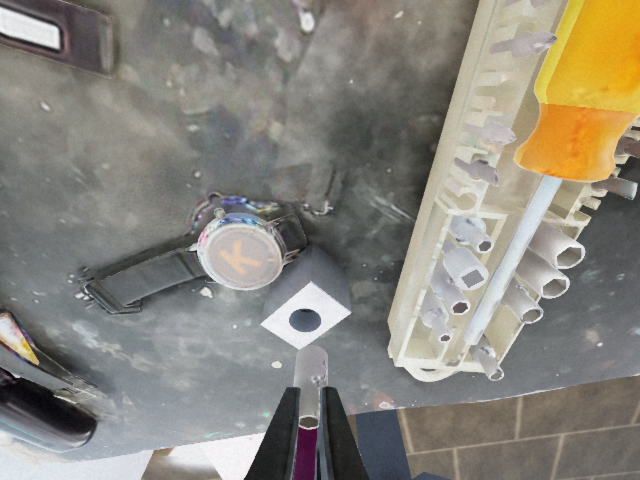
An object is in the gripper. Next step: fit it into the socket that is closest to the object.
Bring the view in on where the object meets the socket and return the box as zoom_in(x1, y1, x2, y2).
zoom_in(210, 240, 410, 440)
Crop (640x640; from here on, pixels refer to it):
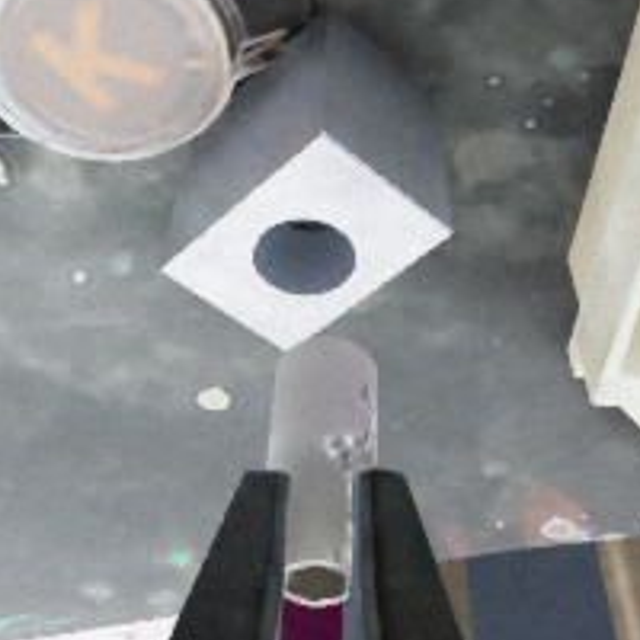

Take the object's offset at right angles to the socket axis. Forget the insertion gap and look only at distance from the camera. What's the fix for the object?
Move it away from the camera.

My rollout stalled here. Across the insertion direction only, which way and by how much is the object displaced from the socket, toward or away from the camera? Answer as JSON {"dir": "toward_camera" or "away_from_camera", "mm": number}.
{"dir": "toward_camera", "mm": 2}

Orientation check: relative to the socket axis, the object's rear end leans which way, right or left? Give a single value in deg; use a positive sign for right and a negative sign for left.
-1

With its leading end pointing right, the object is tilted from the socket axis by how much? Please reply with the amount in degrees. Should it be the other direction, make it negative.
1
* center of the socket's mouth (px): x=304, y=258
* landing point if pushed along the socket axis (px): x=331, y=249
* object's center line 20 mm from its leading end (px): x=318, y=532
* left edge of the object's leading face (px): x=277, y=365
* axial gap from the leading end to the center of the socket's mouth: 20 mm
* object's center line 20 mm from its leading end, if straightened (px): x=320, y=533

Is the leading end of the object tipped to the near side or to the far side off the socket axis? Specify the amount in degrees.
0°
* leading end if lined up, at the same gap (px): x=295, y=378
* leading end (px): x=327, y=368
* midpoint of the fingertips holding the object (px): x=319, y=507

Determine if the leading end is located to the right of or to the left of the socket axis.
right

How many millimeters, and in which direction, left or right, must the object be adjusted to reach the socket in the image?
4 mm, left
